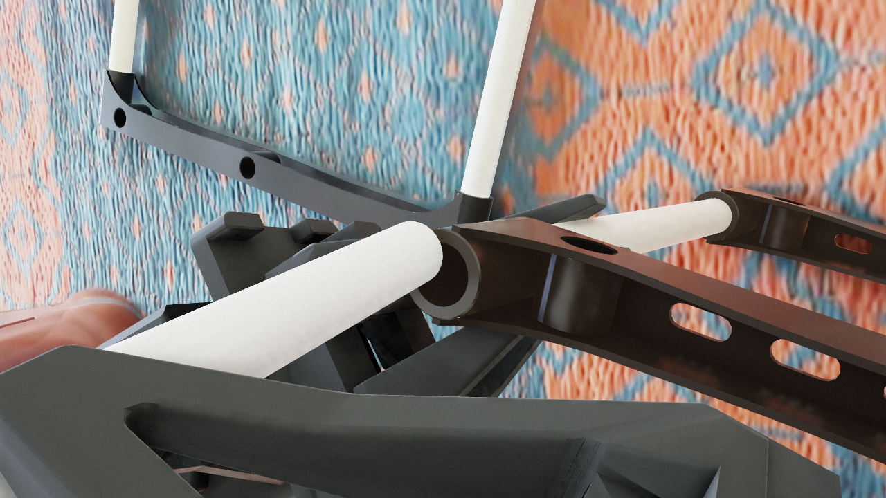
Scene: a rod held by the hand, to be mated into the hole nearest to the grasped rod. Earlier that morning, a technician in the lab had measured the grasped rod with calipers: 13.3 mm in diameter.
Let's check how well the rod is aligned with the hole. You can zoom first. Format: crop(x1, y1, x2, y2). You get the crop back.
crop(210, 80, 540, 410)
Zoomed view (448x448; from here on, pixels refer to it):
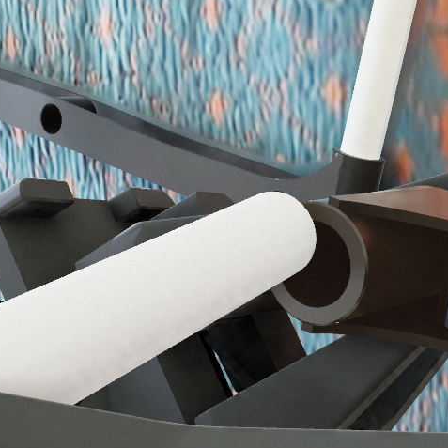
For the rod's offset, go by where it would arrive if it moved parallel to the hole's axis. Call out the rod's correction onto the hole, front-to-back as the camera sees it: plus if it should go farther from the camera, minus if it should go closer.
-3.5 mm
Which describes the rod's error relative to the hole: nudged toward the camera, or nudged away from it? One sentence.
It's nudged away from the camera.
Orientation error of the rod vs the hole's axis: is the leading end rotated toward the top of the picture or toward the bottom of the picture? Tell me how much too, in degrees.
Up, 9°
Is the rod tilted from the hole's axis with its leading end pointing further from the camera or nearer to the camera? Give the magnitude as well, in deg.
Further, 9°
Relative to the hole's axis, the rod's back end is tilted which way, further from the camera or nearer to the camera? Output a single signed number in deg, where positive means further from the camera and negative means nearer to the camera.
-9
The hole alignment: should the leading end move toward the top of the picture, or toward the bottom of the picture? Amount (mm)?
Down, 5.6 mm
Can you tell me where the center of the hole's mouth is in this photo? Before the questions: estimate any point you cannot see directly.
(313, 264)
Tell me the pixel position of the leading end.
(276, 234)
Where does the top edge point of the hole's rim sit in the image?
(305, 220)
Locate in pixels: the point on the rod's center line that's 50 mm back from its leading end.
(90, 328)
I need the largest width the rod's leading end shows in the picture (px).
87 px
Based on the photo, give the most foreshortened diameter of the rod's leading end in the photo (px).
75 px
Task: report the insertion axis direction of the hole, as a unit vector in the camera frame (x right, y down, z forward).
[0.56, -0.09, 0.82]
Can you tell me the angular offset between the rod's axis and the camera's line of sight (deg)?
29°
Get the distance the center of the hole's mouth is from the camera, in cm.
18.5 cm
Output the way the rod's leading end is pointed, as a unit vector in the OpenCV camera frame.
[0.40, -0.21, 0.89]
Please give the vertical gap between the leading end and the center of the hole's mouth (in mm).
3.3 mm
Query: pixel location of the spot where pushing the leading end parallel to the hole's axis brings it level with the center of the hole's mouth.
(288, 232)
